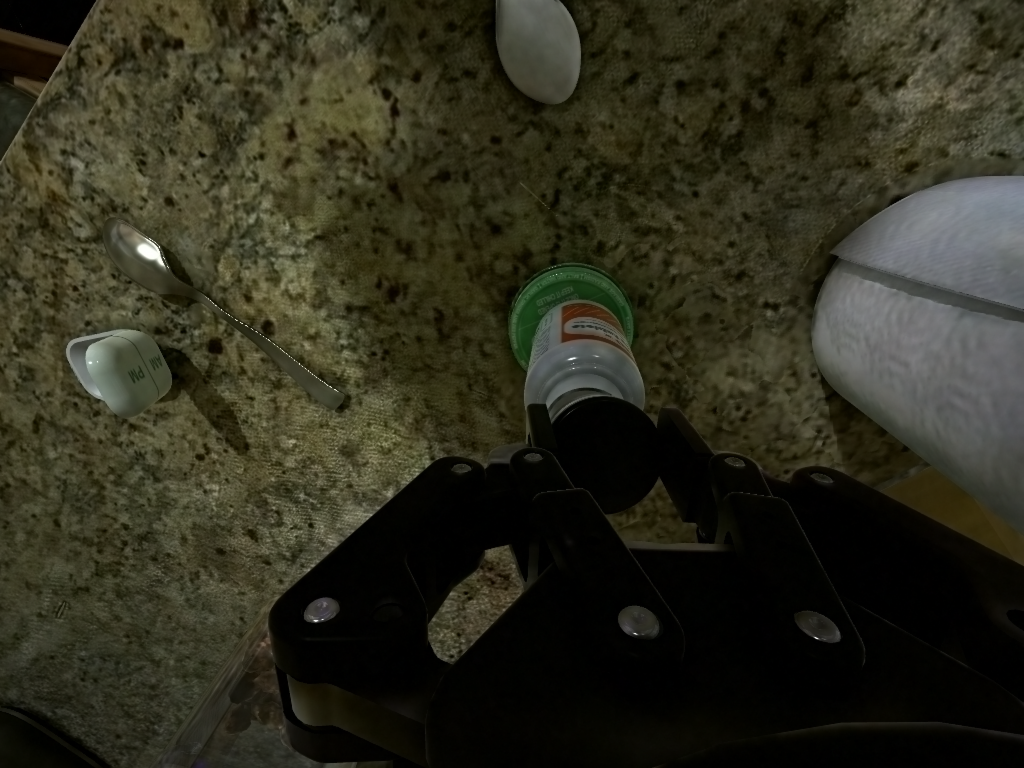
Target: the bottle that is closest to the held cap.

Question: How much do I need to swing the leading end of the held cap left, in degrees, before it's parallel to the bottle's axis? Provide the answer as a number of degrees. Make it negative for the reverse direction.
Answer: -8

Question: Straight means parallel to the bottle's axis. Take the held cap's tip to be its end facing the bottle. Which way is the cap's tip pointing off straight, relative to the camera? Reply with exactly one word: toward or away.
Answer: away

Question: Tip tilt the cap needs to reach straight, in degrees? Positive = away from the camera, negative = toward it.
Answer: -18°

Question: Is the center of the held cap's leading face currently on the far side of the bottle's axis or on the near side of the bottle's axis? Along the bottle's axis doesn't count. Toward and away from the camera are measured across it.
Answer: Far side
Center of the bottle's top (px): [586, 426]
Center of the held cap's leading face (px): [596, 448]
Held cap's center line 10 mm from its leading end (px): [601, 454]
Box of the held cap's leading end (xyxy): [541, 393, 651, 502]
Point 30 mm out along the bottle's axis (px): [590, 470]
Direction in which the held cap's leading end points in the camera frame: [0.00, -0.06, 1.00]
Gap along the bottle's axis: 8.3 mm
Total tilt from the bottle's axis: 20°
